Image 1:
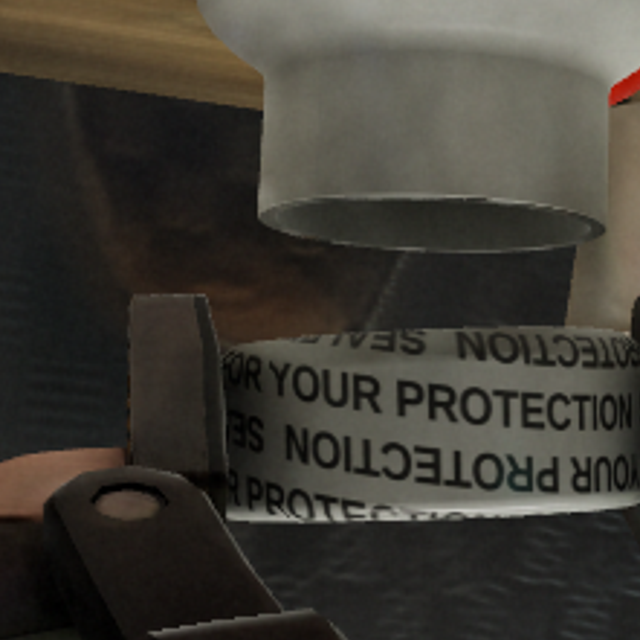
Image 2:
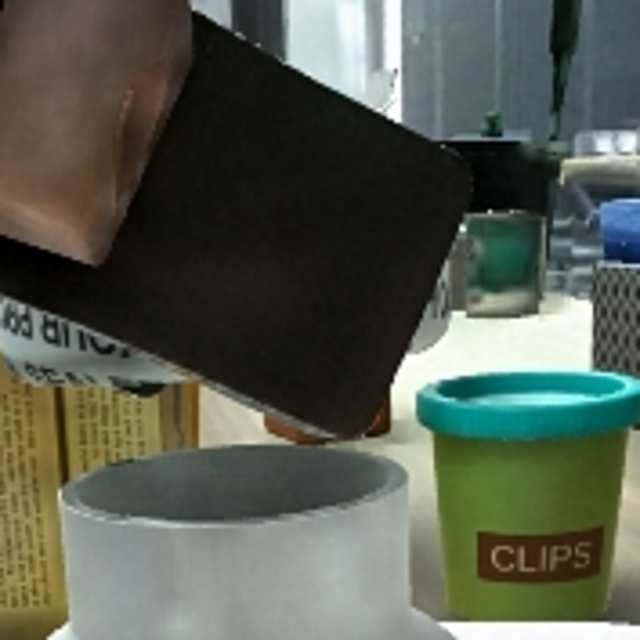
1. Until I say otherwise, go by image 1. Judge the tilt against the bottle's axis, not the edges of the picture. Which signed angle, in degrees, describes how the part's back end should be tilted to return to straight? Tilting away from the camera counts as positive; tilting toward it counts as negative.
-2°
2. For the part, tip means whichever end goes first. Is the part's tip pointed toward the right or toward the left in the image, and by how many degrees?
Toward the left, 5°
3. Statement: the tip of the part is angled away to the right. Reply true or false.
false
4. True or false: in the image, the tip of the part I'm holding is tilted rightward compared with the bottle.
False
